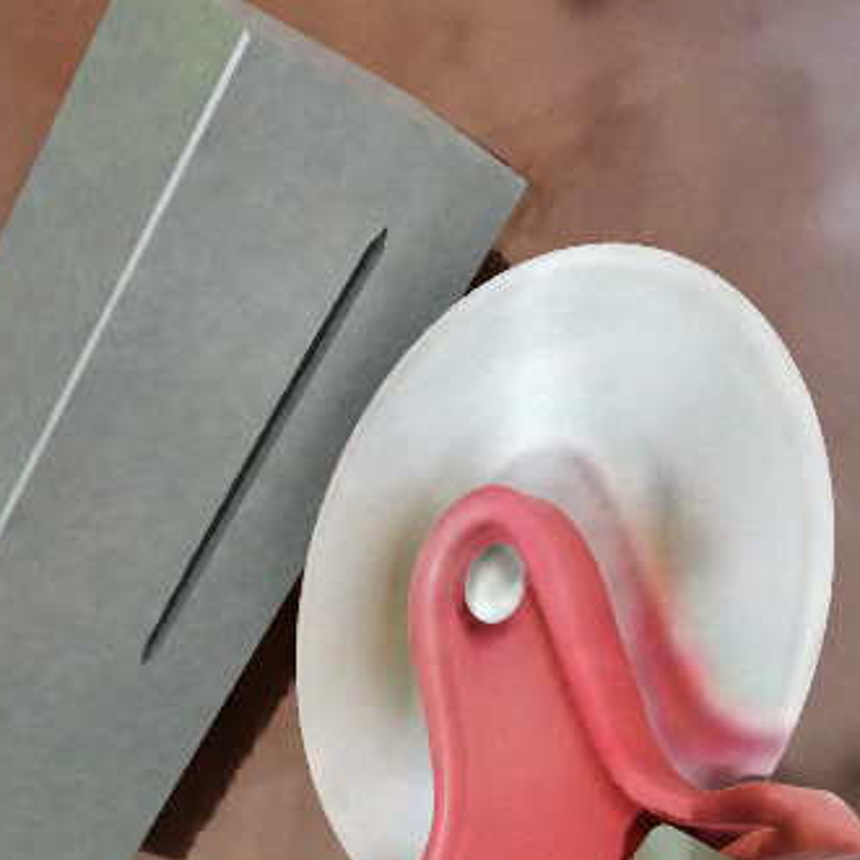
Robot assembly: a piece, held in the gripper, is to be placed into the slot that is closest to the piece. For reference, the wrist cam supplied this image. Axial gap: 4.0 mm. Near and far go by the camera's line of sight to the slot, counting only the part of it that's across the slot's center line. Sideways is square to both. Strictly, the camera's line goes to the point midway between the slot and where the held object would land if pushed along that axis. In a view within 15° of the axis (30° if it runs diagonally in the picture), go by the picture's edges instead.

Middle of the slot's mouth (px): [256, 458]
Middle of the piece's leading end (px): [368, 406]
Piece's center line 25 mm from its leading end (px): [471, 530]
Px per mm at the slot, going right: 8.7
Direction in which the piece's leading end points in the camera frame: [-0.47, -0.61, 0.64]
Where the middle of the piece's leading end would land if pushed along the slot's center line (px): [352, 389]
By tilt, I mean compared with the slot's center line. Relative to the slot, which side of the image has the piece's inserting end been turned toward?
Right
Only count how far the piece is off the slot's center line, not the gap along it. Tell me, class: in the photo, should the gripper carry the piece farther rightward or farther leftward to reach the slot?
It should carry it farther leftward.
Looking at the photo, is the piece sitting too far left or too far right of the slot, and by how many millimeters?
Too far right, 13.5 mm
